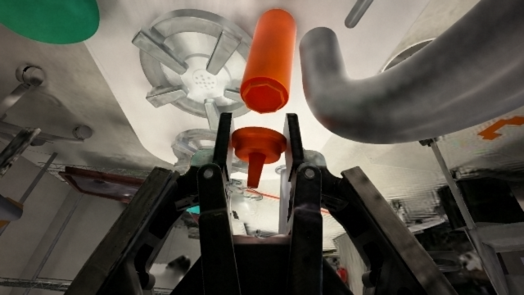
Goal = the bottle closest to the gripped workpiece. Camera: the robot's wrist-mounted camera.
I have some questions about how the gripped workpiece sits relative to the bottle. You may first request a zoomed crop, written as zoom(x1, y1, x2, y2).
zoom(170, 40, 330, 200)
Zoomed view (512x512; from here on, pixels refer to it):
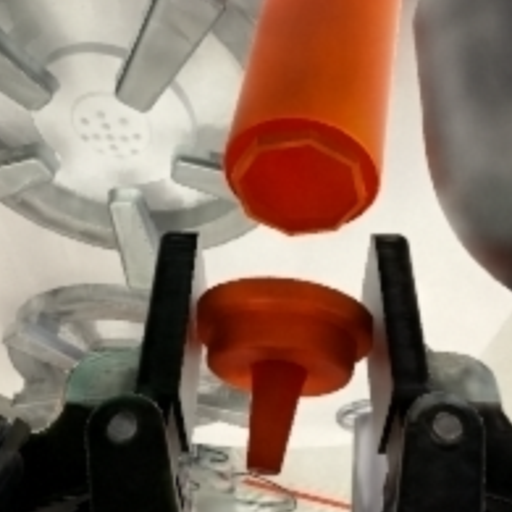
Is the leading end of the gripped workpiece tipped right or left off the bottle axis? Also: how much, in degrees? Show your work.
Leading end at (285, 317)
30 mm back along its center line: (273, 468)
If it were straight, that would be at (270, 459)
The difference has a component of 3.4 px right
At about 5.69 px/mm, that's 3.4 / 5.69 = 0.6 mm
Its back end leans asin(0.6 / 30) = 1° that way, so its leading end points left
Answer: left, 1 deg
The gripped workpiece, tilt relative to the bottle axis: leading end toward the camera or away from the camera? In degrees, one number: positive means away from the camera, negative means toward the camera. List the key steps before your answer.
Leading end at (285, 317)
30 mm back along its center line: (273, 468)
If it were straight, that would be at (270, 459)
The difference has a component of 10.6 px away from the camera
At about 2.26 px/mm, that's 10.6 / 2.26 = 4.7 mm
Its back end leans asin(4.7 / 30) = 9° that way, so its leading end points toward the camera
Answer: -9
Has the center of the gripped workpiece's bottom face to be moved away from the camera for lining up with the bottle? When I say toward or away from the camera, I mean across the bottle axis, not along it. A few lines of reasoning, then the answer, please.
Leading end at (285, 317), bottle at (298, 192)
Gap along the axis ≈ 31.5 mm
Pushed straight on, it lands at (296, 200)
Its miss has a component of 8.8 px away from the camera
Scale that way ≈ 3.29 px/mm
Offset = 8.8 / 3.29 = 2.7 mm
Answer: no
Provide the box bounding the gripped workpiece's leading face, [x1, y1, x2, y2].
[195, 272, 374, 352]
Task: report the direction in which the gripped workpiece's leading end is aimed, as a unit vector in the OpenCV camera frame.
[0.07, -0.91, 0.40]
